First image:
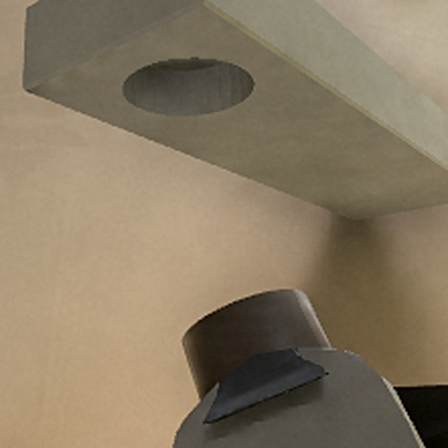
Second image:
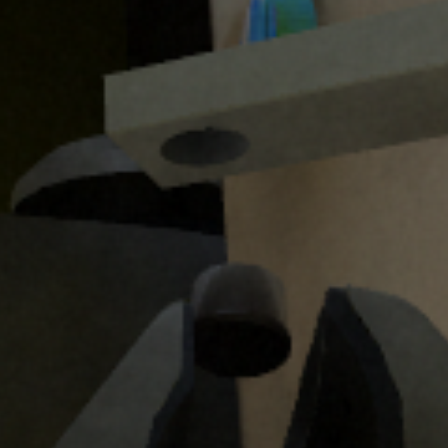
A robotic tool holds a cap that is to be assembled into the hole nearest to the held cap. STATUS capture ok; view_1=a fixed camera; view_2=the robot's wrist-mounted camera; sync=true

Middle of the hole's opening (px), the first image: [187, 89]
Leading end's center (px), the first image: [244, 321]
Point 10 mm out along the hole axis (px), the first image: [190, 168]
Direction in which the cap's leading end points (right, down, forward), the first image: [-0.29, -0.81, 0.50]
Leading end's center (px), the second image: [239, 291]
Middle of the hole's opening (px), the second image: [204, 148]
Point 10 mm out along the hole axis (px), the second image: [209, 201]
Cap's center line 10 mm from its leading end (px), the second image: [237, 344]
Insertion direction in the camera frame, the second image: [-0.06, -0.91, 0.41]
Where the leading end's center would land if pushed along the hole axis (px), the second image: [225, 136]
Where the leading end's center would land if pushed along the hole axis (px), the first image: [232, 93]

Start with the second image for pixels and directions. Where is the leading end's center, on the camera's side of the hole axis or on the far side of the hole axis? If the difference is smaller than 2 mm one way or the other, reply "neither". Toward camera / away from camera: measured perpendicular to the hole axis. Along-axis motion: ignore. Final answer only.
Camera's side

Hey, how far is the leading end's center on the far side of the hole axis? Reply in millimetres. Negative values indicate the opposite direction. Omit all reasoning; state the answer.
-4.4

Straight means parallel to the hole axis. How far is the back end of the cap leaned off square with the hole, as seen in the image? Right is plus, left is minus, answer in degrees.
-6.1°

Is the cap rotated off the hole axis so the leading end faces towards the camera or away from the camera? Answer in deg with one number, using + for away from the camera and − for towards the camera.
+21.7

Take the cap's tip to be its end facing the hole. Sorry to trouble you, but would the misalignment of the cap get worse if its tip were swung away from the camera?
Yes

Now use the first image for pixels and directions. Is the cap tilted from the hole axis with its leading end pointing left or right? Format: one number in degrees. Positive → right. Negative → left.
-17.9

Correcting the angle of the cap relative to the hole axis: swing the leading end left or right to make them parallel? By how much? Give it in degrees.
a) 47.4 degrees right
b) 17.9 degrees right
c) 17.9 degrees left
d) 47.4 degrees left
b
